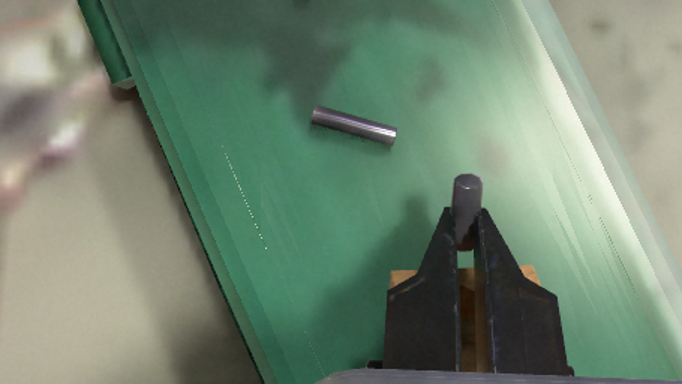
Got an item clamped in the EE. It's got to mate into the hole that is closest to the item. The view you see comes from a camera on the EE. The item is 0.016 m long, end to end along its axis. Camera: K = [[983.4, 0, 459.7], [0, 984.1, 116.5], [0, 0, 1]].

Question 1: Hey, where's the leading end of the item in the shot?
(462, 243)
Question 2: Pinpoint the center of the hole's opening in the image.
(455, 301)
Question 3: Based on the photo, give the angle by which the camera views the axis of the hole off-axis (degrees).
52.6°
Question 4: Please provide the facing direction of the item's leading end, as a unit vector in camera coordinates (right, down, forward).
[-0.08, 0.84, 0.53]
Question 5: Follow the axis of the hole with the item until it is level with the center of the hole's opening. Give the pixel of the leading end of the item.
(458, 277)
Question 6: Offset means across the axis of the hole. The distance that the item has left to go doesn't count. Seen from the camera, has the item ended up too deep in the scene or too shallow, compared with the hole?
Too deep
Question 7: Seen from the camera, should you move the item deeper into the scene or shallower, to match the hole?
Shallower
